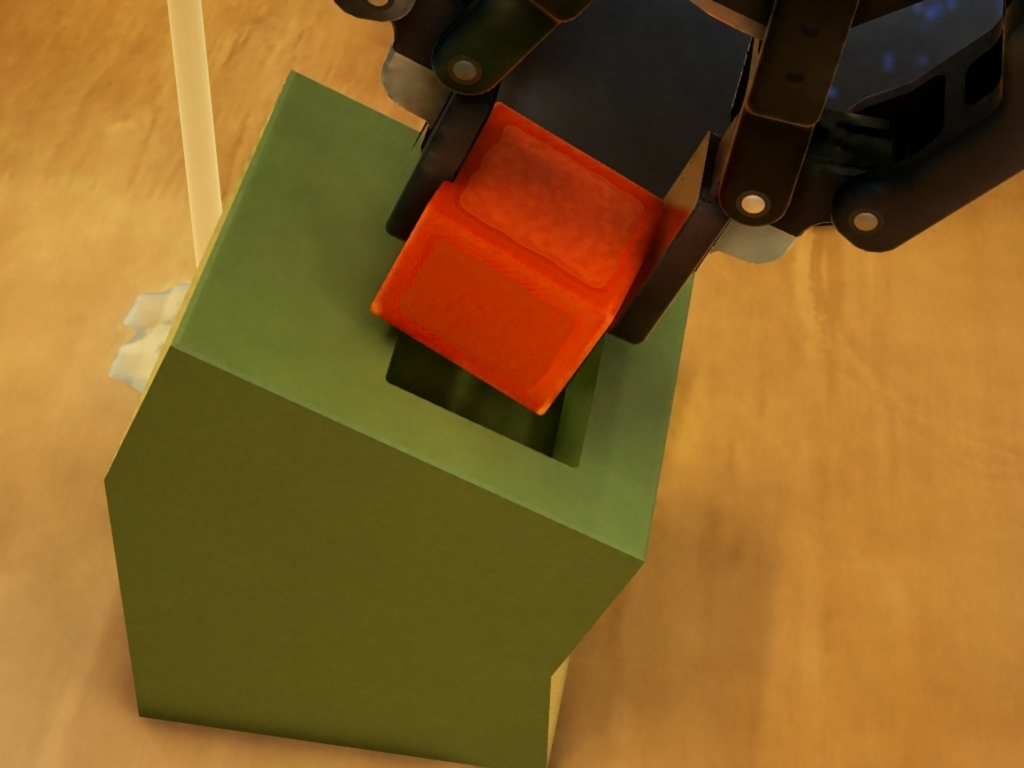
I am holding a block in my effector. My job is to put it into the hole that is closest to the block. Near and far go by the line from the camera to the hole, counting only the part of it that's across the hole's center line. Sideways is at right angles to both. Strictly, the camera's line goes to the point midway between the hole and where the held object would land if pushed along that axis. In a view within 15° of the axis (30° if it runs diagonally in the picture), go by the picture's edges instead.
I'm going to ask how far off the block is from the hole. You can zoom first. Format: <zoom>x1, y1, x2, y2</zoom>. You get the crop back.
<zoom>170, 20, 730, 580</zoom>
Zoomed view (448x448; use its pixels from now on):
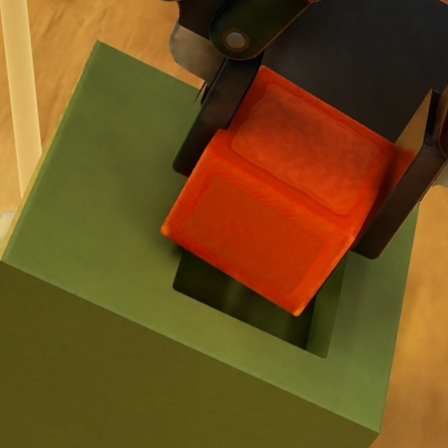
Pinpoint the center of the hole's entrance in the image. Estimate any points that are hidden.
(264, 266)
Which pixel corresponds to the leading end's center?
(257, 226)
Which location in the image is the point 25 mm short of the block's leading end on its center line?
(301, 157)
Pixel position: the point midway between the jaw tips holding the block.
(278, 194)
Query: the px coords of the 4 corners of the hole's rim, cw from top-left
(205, 177), (350, 246), (326, 360), (170, 288)
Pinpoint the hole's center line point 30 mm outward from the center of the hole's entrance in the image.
(320, 181)
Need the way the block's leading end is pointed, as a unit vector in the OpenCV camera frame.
[-0.39, 0.59, 0.71]
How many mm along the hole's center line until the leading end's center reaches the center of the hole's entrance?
5.4 mm
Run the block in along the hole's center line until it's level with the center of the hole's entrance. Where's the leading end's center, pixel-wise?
(248, 241)
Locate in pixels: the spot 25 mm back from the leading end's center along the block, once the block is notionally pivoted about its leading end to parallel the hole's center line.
(303, 154)
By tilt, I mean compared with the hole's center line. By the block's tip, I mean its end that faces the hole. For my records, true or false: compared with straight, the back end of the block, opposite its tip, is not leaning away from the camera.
True
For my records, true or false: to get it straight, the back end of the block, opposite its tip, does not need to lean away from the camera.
False
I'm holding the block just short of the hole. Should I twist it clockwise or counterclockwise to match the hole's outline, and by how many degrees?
Counterclockwise, 10.3 degrees.
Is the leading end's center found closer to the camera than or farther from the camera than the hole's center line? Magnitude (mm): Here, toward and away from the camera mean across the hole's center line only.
Farther, 4.2 mm
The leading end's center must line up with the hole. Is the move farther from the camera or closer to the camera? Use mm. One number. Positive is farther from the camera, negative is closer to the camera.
-4.2
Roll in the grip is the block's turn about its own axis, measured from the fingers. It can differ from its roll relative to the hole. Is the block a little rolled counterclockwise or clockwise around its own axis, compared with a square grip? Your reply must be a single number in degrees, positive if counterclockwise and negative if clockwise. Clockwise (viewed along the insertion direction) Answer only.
-10.7
